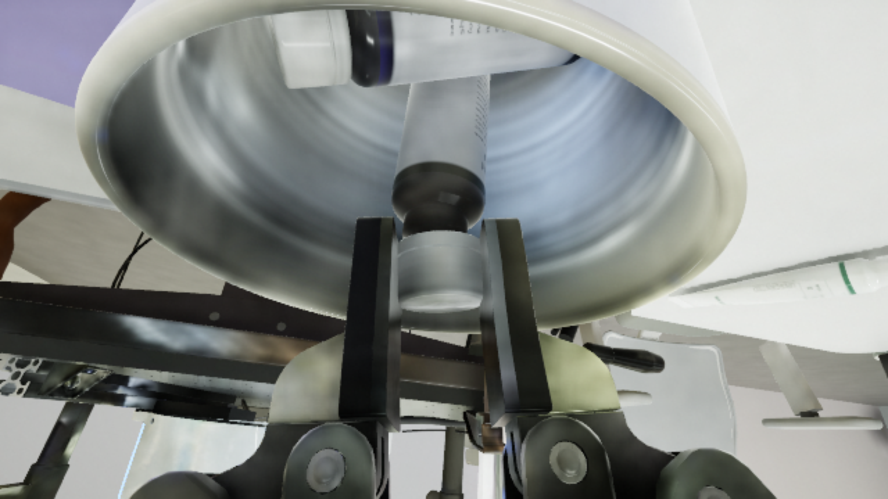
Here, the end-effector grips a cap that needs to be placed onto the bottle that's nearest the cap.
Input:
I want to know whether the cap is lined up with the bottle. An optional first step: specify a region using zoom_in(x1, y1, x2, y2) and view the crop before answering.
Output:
zoom_in(350, 160, 520, 330)
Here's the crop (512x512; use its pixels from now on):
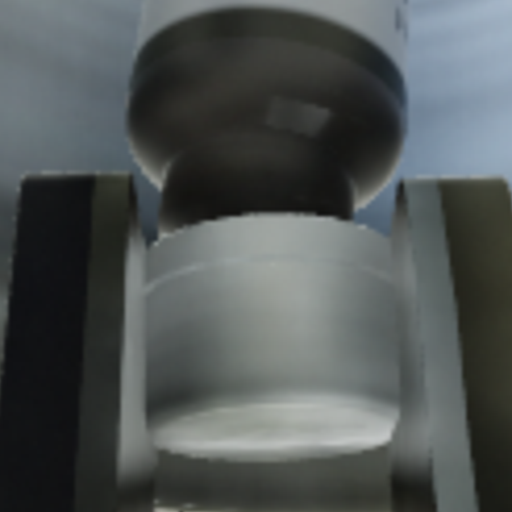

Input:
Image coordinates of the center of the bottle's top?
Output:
[253, 237]

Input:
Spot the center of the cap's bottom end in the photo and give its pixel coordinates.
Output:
[270, 267]

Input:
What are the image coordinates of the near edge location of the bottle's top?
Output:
[258, 187]

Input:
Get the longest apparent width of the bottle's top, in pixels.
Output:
195 px

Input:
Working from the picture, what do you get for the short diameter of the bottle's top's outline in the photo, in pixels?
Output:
92 px

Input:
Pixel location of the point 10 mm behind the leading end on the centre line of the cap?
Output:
[274, 389]

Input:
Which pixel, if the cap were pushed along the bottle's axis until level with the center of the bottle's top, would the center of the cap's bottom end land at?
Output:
[274, 228]

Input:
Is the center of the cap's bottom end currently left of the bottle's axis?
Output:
No

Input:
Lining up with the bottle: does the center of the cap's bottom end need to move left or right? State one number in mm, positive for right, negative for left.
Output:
-1.6

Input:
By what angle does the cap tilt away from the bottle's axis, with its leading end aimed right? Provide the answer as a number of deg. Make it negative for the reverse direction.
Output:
-7

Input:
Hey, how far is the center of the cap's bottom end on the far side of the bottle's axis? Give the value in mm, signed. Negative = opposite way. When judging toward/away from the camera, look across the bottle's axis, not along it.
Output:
-1.9

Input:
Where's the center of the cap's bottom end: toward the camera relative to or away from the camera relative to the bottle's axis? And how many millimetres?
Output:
Toward, 1.9 mm

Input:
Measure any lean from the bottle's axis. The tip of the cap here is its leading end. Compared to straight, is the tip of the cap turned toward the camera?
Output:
Yes

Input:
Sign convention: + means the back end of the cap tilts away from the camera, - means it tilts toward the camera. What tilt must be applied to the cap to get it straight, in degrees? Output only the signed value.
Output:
-5
